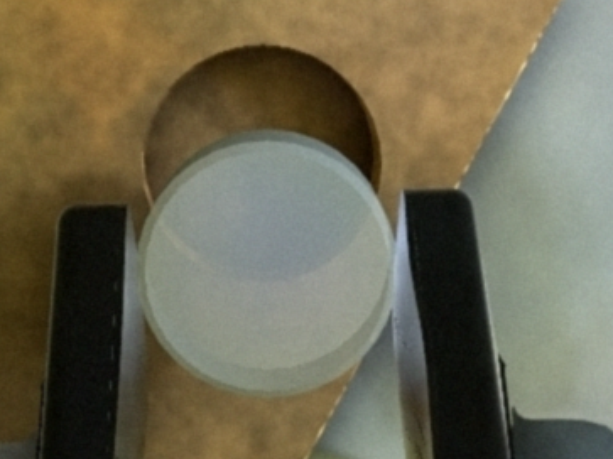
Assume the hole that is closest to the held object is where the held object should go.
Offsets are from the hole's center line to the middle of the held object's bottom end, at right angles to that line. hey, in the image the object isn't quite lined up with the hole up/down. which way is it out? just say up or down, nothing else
down
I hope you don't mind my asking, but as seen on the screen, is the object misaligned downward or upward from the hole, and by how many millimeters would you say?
Downward, 8.3 mm
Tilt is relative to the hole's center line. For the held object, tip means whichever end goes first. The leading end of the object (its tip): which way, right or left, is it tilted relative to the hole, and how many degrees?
Right, 4°
